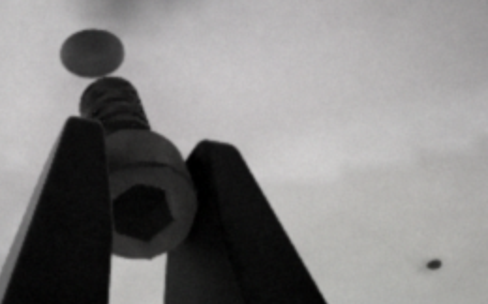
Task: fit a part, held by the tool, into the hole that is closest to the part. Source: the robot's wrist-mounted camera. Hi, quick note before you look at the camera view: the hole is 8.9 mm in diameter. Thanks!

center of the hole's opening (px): (92, 54)
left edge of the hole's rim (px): (60, 56)
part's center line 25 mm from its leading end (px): (137, 196)
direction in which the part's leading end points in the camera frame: [-0.11, -0.40, 0.91]
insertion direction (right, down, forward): [-0.03, -0.68, 0.74]
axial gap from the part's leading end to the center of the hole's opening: 10 mm
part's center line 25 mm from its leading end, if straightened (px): (117, 250)
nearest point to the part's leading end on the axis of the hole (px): (94, 101)
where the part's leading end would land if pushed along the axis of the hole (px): (106, 55)

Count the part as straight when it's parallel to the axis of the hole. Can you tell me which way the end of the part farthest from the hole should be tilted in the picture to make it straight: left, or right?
Left

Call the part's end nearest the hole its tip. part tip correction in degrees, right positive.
5.8

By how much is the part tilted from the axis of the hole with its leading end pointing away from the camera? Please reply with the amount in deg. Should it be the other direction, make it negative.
18.3

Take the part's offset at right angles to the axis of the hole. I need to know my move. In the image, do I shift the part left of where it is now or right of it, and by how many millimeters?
Left of it, 2 mm

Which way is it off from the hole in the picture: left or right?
Right
